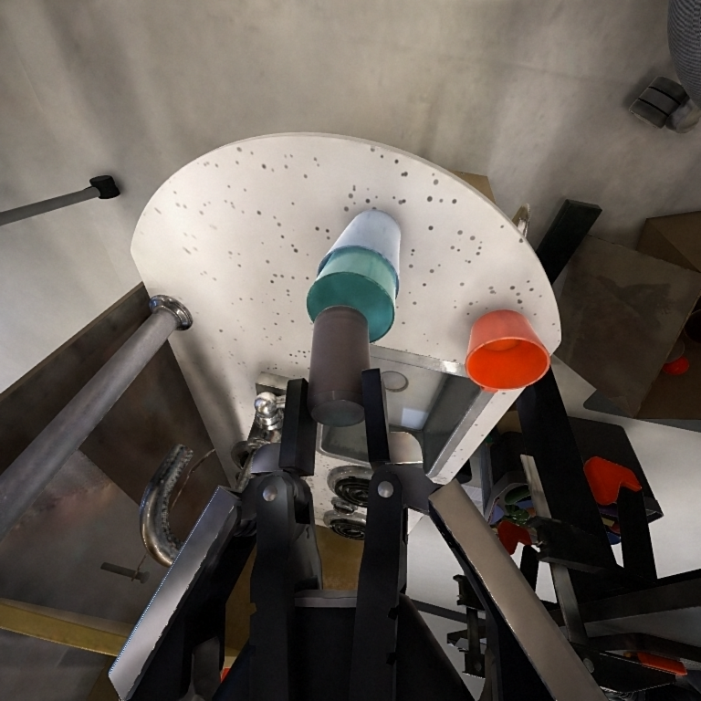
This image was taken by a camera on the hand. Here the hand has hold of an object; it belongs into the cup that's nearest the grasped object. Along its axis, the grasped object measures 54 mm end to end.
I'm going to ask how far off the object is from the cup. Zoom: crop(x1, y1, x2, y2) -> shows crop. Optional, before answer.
crop(260, 200, 510, 450)
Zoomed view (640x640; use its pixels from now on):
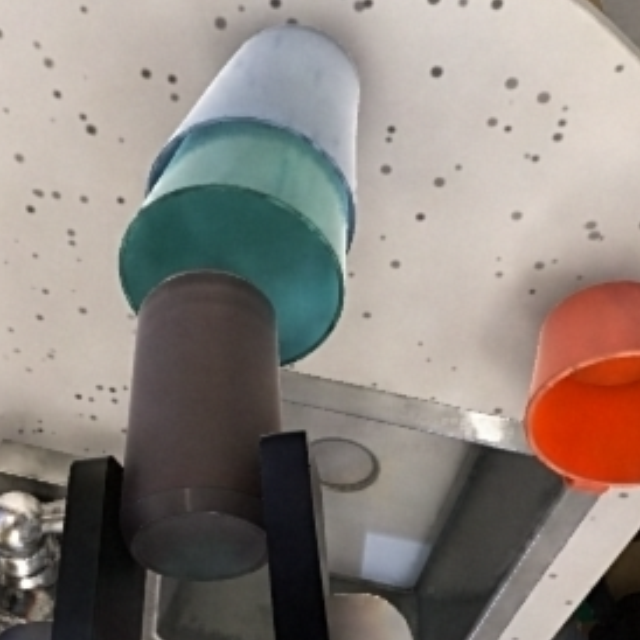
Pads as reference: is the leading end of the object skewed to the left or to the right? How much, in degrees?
1.1° left
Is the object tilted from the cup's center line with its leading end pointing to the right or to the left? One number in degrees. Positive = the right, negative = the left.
-12.9
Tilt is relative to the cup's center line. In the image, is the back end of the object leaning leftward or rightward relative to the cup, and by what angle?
Rightward, 12.9°
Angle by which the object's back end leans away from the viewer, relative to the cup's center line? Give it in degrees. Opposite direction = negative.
2.9
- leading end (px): (207, 309)
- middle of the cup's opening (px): (229, 285)
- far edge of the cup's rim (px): (203, 358)
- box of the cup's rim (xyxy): [123, 191, 337, 365]
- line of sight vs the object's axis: 45.9°
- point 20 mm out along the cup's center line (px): (207, 349)
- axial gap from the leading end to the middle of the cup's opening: 7.9 mm
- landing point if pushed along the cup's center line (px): (216, 286)
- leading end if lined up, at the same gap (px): (221, 309)
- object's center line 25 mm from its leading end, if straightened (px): (177, 396)
